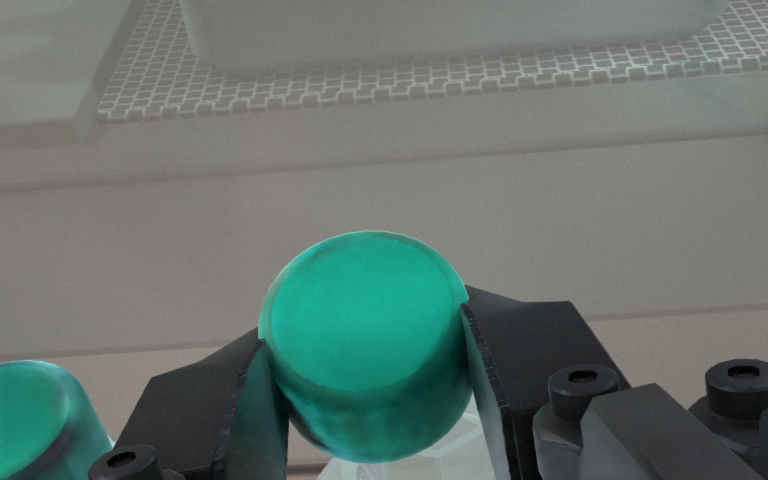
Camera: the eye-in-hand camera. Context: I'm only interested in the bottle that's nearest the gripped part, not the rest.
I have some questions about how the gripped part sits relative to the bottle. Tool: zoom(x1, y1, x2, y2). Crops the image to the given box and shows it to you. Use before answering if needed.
zoom(180, 60, 600, 480)
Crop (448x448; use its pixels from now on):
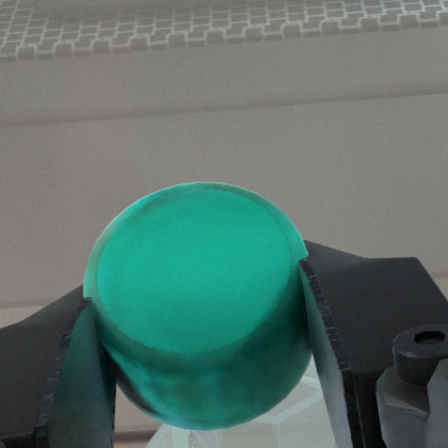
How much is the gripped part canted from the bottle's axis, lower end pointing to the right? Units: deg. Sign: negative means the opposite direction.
3
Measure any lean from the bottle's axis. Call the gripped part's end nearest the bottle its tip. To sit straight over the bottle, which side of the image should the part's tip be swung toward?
Left
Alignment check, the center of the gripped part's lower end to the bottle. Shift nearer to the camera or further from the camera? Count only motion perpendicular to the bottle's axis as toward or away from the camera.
further
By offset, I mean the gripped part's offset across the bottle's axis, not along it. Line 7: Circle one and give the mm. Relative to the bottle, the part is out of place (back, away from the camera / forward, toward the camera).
Forward, toward the camera, 3 mm
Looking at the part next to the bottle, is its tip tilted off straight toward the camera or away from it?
Its tip is tilted off away from the camera.
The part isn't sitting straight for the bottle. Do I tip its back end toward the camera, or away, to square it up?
Away
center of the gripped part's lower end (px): [210, 332]
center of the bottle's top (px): [260, 357]
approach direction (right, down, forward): [0.09, 0.76, 0.64]
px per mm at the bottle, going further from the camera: 5.0
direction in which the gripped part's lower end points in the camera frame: [0.12, 0.61, 0.78]
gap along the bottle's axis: 10 mm
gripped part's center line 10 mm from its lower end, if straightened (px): [203, 283]
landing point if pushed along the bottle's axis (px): [216, 375]
